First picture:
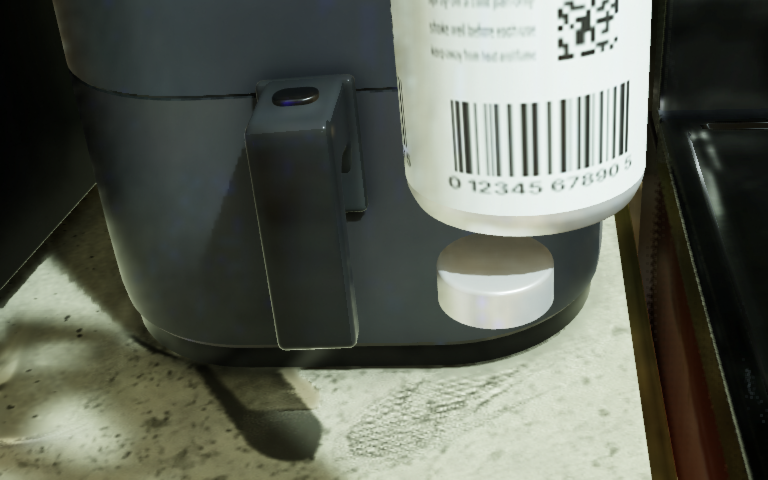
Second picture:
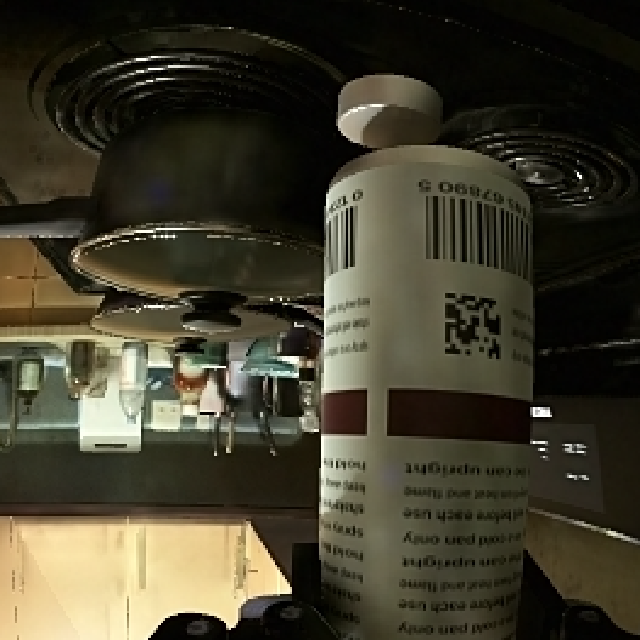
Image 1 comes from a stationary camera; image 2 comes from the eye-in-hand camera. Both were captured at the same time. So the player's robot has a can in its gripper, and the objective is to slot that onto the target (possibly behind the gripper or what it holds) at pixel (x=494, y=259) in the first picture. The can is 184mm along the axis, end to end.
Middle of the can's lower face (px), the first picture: (523, 186)
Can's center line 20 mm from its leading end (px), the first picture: (521, 102)
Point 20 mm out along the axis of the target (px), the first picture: (492, 179)
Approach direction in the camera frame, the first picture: [0.08, 0.86, 0.51]
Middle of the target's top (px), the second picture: (389, 130)
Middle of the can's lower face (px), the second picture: (428, 185)
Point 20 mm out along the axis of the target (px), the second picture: (385, 197)
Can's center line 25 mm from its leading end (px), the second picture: (429, 271)
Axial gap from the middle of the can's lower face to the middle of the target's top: 1.12 cm
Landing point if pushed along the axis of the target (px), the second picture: (429, 150)
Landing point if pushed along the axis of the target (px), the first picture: (524, 228)
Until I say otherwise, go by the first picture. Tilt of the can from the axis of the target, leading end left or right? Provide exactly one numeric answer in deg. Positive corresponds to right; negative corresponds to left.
1
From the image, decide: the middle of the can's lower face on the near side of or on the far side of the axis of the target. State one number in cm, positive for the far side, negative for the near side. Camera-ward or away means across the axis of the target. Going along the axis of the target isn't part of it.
1.32
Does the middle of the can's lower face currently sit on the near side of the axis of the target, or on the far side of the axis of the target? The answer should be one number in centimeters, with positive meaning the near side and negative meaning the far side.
-1.32
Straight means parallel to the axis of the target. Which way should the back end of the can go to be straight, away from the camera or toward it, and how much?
Toward the camera, 3 degrees.
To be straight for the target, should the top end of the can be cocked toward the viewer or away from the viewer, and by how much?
Toward the viewer, 3°
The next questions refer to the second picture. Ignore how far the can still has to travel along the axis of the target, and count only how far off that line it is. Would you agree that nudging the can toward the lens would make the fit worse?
No
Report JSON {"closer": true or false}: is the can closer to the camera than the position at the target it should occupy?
{"closer": false}
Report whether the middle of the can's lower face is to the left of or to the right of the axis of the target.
Right
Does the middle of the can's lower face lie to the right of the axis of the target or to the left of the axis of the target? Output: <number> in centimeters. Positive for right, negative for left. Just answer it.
1.05
